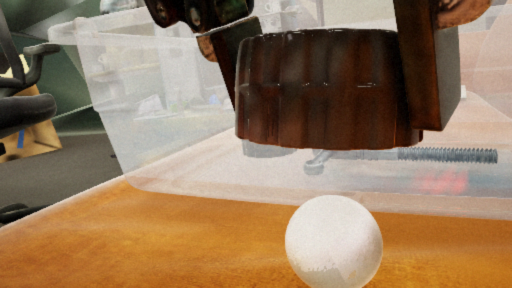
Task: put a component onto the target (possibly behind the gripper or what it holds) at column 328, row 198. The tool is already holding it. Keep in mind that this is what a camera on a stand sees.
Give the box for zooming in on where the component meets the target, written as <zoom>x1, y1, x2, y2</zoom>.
<zoom>180, 0, 450, 270</zoom>
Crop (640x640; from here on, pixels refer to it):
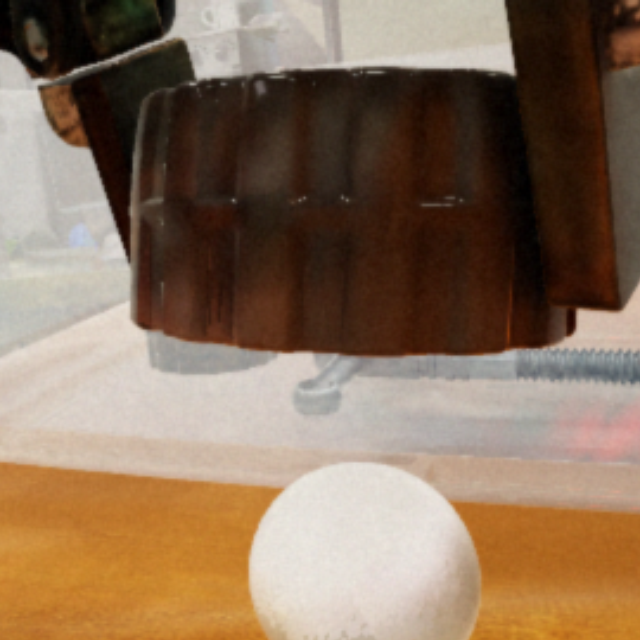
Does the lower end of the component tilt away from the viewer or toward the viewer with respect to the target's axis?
toward
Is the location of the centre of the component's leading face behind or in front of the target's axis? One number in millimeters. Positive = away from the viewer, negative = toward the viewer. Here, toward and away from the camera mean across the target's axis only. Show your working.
Lower end at (341, 324), target at (352, 471)
Gap along the axis ≈ 25.2 mm
Pushed straight on, it lands at (356, 488)
Its miss has a component of 17.4 px toward the viewer
Scale that way ≈ 2.41 px/mm
Offset = 17.4 / 2.41 = 7.2 mm
Final answer: -7.2
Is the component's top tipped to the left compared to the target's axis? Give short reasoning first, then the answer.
Lower end at (341, 324)
30 mm back along its center line: (349, 110)
If it were straight, that would be at (321, 111)
The difference has a component of 28.2 px to the right
At about 7.4 px/mm, that's 28.2 / 7.4 = 3.8 mm
Its top leans asin(3.8 / 30) = 7° that way, so its lower end points to the left
Final answer: no
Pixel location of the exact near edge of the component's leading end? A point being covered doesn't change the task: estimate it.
(347, 360)
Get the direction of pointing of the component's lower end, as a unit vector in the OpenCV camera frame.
[-0.01, 0.99, 0.15]
